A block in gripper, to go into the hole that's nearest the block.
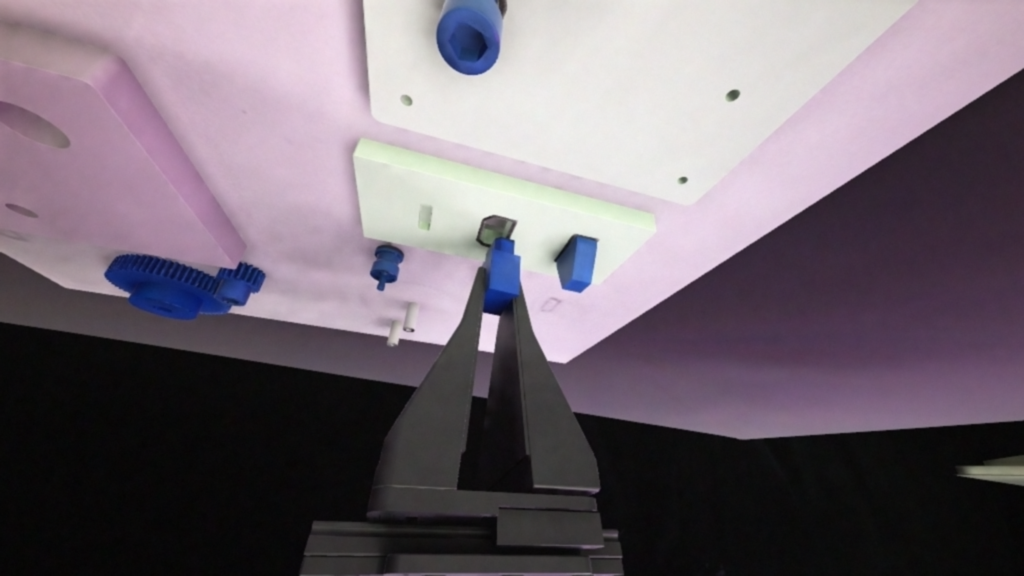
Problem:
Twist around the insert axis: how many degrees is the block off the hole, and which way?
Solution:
6°, clockwise
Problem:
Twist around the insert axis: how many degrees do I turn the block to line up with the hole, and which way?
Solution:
6°, counterclockwise
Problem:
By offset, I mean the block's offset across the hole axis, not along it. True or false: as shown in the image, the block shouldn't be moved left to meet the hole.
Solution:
False
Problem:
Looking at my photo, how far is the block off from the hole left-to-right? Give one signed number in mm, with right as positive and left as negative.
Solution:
+2.4 mm
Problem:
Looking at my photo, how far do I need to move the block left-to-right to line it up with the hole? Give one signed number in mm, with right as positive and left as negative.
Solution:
-2.4 mm
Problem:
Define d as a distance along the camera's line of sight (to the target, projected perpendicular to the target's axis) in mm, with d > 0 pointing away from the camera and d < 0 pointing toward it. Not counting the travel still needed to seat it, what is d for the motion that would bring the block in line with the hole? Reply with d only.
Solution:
-5.0
